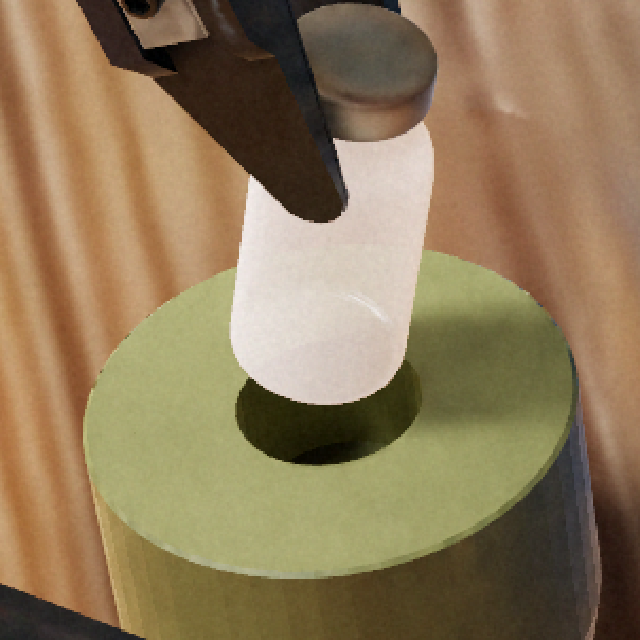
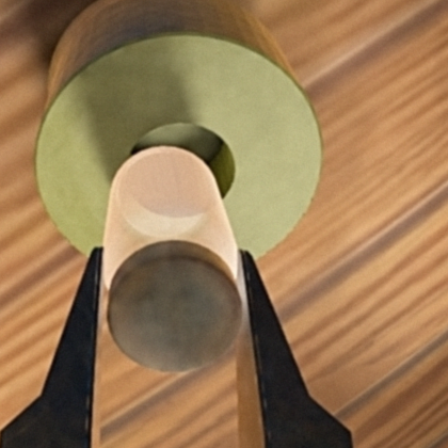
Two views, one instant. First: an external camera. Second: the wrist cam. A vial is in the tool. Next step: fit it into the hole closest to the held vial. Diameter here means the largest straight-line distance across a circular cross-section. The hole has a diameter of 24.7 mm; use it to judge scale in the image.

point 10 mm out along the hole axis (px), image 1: (319, 344)
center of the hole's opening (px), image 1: (328, 401)
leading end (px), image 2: (163, 195)
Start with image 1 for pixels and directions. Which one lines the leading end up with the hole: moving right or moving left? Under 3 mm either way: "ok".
ok
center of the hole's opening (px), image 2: (180, 172)
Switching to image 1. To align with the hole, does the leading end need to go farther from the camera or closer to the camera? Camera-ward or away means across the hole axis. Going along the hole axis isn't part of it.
closer
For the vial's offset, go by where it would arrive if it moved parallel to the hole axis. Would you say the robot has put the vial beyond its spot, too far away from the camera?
Yes
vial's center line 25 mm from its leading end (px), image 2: (168, 242)
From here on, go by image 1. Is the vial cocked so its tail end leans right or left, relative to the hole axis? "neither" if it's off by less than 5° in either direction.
right
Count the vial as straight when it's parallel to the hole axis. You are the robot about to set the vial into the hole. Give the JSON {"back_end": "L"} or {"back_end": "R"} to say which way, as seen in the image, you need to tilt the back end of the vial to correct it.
{"back_end": "L"}
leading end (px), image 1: (316, 348)
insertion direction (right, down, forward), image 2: [-0.09, -0.56, 0.82]
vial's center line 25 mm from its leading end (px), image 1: (336, 209)
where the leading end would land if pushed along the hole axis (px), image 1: (321, 380)
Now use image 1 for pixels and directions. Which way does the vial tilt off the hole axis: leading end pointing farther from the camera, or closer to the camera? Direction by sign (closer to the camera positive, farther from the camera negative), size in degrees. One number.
-5
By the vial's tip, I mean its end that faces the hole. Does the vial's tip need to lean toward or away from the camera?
It needs to lean toward the camera.
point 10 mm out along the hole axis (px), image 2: (183, 197)
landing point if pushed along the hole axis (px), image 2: (162, 181)
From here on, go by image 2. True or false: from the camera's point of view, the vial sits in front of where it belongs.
False
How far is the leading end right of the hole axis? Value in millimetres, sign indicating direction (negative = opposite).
-4
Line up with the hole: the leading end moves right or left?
right
